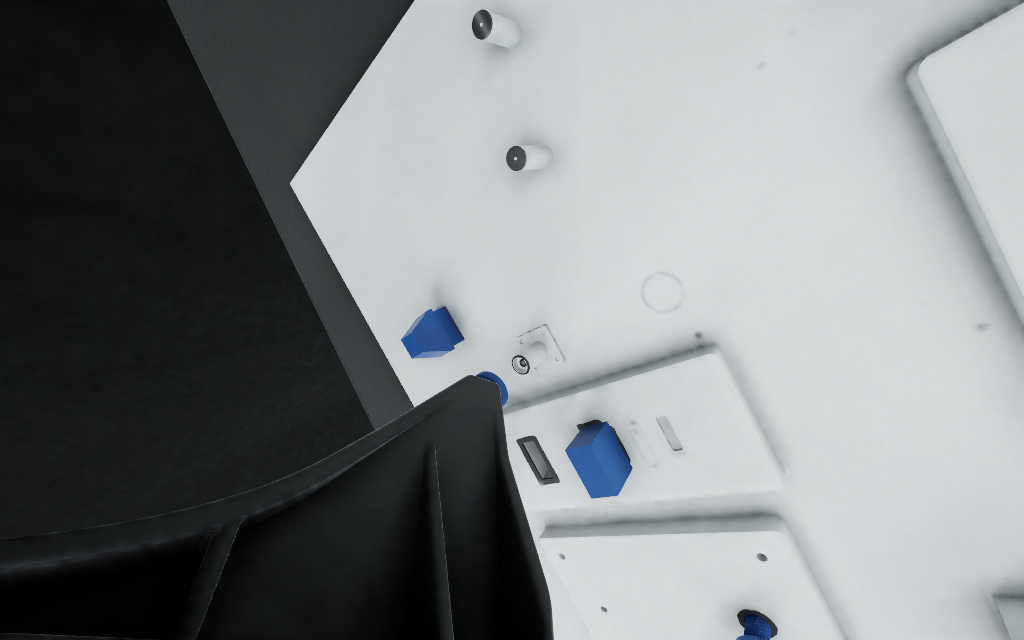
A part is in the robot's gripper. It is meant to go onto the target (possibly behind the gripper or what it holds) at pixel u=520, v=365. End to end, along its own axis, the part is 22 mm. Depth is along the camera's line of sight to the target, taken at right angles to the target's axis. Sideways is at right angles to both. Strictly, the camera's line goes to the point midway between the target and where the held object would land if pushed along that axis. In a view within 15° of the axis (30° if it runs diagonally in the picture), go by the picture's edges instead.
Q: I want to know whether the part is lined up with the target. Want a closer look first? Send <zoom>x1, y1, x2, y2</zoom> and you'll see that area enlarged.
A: <zoom>460, 320, 560, 420</zoom>
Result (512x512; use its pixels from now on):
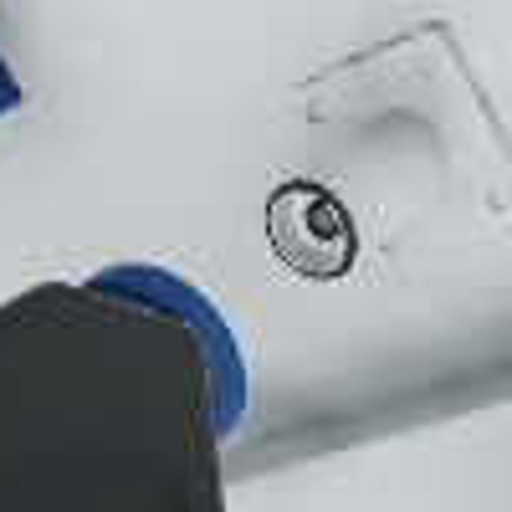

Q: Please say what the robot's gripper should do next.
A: It's lined up and straight, so push it straight on.
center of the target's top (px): (307, 232)
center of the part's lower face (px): (161, 354)
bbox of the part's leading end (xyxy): [76, 258, 250, 447]
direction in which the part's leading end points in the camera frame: [0.52, -0.33, 0.79]
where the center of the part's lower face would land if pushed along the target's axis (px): (312, 235)
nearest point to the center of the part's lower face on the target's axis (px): (156, 351)
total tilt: 1°
